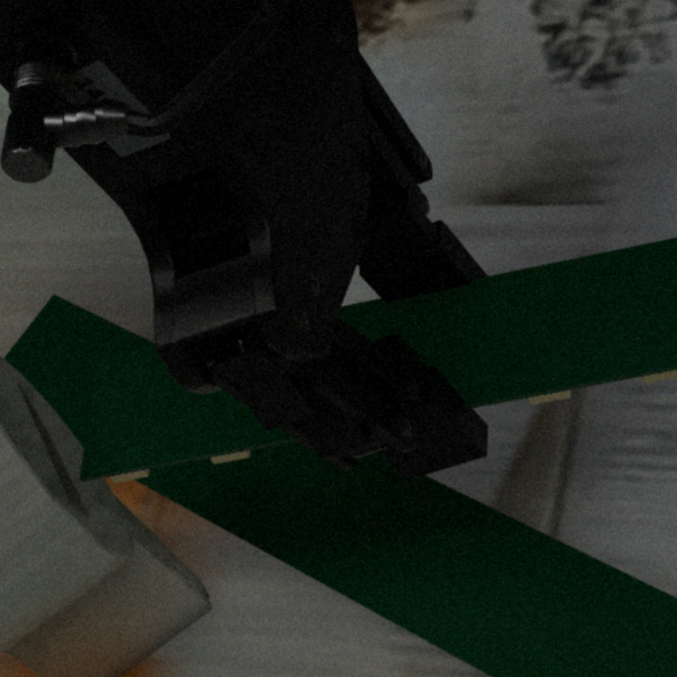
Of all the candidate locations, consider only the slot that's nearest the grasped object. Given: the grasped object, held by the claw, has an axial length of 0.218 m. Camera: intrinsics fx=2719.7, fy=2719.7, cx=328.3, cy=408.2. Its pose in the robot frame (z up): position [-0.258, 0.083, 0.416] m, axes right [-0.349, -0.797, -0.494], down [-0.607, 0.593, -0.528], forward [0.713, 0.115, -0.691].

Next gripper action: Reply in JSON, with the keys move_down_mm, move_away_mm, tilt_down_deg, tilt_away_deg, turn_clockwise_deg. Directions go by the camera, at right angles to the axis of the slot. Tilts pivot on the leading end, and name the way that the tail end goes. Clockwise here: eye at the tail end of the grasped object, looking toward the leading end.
{"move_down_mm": -0.2, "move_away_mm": 0.3, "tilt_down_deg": -23, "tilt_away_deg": 17, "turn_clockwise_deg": 0}
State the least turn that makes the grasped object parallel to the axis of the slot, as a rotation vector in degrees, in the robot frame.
[-7, 0, 28]
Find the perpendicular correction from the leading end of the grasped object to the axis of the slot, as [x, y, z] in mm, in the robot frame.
[0.4, 0.0, 0.0]
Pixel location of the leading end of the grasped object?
(91, 421)
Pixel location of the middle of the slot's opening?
(52, 449)
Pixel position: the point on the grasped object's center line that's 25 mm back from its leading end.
(203, 399)
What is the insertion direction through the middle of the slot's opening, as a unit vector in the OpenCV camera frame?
[-0.80, 0.59, 0.12]
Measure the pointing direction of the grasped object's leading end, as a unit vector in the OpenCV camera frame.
[-0.92, 0.18, 0.35]
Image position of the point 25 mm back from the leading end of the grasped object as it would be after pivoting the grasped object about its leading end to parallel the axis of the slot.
(189, 346)
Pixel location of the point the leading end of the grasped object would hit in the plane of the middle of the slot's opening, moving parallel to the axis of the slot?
(52, 450)
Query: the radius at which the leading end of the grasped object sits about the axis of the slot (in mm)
0
